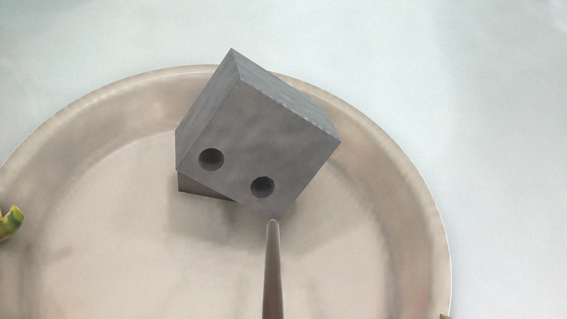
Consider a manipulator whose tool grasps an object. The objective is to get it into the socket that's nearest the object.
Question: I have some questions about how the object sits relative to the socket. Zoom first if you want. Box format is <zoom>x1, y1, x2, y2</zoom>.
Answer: <zoom>210, 160, 340, 290</zoom>
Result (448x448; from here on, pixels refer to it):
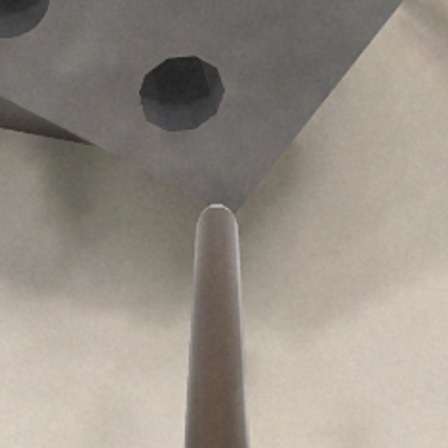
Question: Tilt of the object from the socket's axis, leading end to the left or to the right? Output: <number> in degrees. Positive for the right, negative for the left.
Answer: +5.9
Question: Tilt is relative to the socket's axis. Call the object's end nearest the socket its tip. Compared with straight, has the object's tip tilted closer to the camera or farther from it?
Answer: Farther from the camera.
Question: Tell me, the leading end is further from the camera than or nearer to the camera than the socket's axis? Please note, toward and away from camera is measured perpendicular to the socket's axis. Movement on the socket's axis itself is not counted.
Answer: Further
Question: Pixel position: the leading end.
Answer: [216, 218]
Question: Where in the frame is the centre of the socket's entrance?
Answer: [181, 94]
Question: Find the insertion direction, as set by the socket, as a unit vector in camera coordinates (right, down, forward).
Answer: [-0.17, -0.46, 0.87]
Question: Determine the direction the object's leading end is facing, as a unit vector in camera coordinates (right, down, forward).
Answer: [-0.02, -0.28, 0.96]
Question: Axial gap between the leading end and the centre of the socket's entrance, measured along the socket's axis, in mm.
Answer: 22.3 mm
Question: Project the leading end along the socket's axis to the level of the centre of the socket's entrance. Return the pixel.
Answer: [185, 107]
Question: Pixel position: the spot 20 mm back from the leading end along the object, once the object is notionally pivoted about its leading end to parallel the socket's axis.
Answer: [250, 338]
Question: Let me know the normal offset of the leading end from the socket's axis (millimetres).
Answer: 1.8
